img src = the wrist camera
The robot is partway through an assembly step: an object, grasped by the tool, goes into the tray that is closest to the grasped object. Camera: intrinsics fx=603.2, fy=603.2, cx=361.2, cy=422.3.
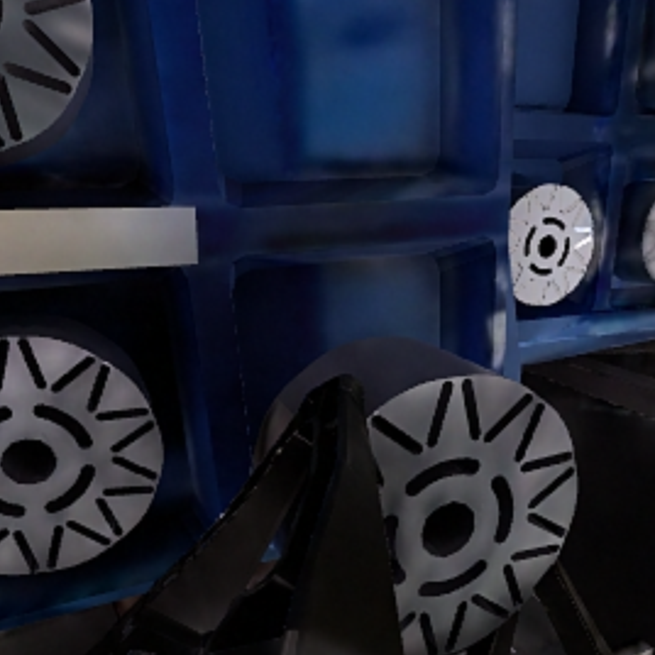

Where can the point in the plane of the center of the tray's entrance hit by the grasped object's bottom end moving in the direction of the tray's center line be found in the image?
(322, 412)

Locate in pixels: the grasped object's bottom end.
(377, 462)

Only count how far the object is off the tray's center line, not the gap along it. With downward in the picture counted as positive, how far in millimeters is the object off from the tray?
+4 mm

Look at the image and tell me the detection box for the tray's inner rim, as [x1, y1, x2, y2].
[225, 234, 497, 553]

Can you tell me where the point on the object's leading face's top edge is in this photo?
(379, 335)

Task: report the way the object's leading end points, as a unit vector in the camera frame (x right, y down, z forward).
[-0.39, -0.33, 0.86]

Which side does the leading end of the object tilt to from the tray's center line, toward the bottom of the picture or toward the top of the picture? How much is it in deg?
Up, 1°

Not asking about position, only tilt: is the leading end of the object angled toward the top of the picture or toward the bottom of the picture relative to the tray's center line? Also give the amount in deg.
Up, 1°

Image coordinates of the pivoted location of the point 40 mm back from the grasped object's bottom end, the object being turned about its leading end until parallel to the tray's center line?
(447, 525)

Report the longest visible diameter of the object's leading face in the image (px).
257 px

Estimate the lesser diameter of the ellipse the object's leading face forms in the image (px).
214 px

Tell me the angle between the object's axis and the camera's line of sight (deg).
34°

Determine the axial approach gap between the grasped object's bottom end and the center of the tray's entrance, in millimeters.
49 mm

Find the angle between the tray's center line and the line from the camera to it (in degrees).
29°
